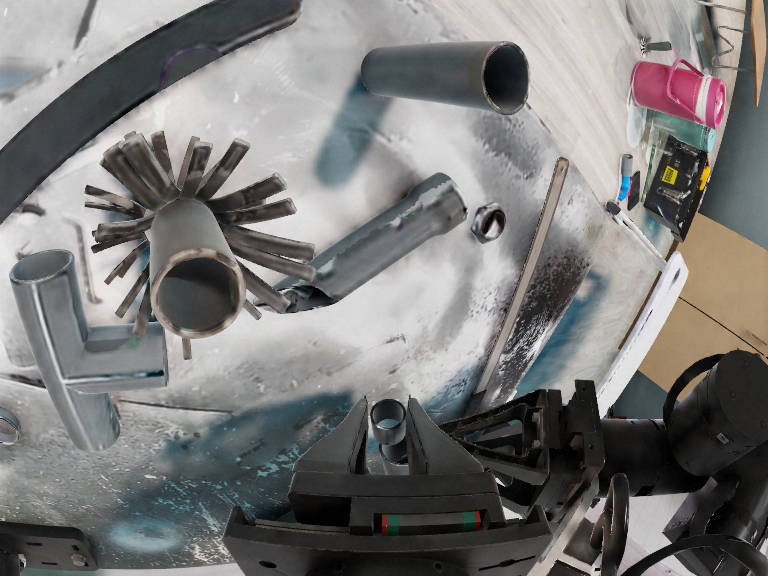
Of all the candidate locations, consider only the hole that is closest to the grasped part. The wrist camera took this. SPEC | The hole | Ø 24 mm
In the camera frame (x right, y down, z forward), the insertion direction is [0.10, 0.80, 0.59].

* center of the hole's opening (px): [403, 444]
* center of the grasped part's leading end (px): [389, 431]
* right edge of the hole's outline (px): [424, 441]
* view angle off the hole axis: 29°
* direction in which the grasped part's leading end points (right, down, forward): [0.04, 0.72, 0.69]
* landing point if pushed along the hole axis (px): [389, 432]
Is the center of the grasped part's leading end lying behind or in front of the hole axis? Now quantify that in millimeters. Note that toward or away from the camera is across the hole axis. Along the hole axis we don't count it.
9.7 mm behind
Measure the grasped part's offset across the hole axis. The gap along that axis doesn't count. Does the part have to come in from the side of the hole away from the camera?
Yes
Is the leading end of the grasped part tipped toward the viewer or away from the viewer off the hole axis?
away
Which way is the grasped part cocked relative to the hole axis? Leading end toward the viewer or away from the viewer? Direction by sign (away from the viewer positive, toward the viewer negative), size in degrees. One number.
8
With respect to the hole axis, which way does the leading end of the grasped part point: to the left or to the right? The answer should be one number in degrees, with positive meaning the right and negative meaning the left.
-3
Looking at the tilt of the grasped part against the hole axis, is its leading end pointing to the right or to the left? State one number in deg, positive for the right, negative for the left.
-3
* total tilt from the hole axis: 9°
